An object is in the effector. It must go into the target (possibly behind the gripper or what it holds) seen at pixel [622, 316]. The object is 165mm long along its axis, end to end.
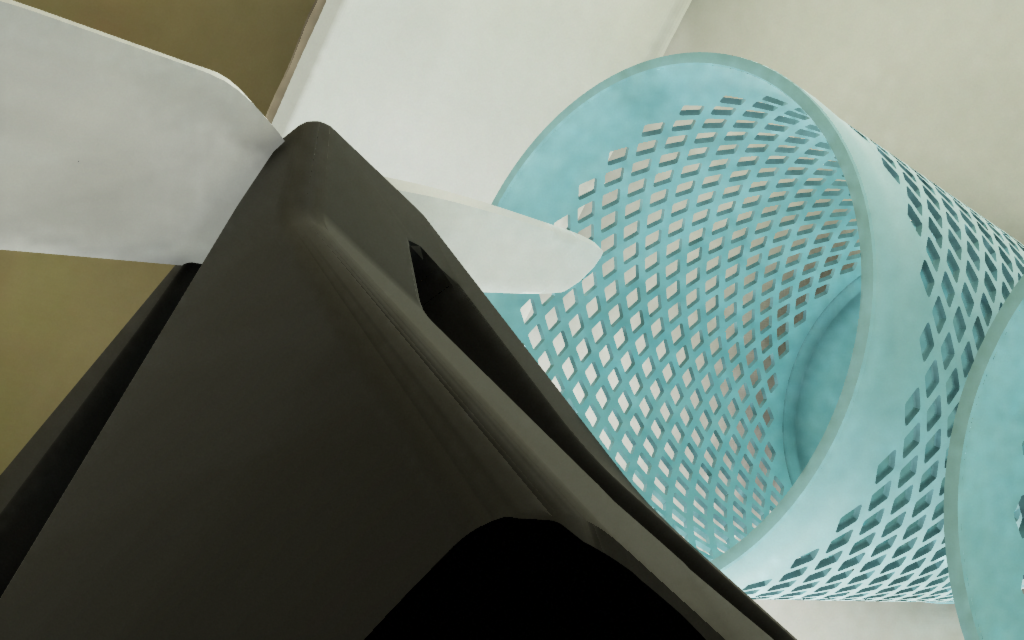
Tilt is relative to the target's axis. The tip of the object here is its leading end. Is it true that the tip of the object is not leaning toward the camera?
Yes

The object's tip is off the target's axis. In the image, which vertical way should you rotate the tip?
Down

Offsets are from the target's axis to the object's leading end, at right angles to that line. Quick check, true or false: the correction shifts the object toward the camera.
False

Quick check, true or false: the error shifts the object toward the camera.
True

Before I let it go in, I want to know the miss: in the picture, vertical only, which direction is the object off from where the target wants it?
Up

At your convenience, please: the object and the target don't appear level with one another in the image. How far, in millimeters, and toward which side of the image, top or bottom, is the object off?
Toward the top, 5 mm

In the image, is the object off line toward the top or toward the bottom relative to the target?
Toward the top
